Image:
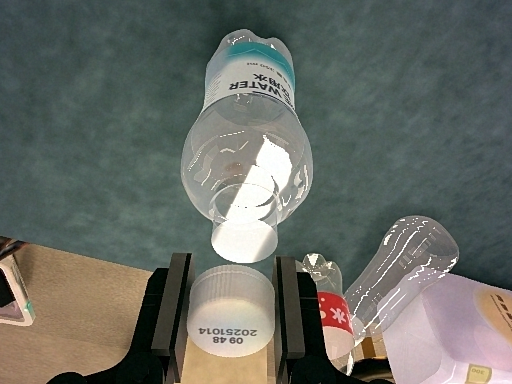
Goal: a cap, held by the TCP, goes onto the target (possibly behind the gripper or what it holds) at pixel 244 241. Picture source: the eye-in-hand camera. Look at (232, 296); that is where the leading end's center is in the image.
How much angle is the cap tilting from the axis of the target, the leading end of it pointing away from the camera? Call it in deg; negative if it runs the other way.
+9
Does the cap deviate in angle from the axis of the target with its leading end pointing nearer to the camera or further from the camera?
further
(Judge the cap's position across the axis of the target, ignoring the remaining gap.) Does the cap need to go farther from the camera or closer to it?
Closer to the camera, by 10.6 mm.
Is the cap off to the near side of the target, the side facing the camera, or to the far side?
far
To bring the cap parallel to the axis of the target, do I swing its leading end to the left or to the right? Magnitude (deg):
0 degrees
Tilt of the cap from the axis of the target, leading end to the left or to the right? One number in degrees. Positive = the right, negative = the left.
0
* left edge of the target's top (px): (211, 240)
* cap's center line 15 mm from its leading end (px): (230, 330)
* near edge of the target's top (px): (245, 217)
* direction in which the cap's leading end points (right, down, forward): [-0.01, -0.51, 0.86]
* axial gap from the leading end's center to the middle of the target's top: 17.1 mm
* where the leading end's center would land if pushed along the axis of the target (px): (234, 259)
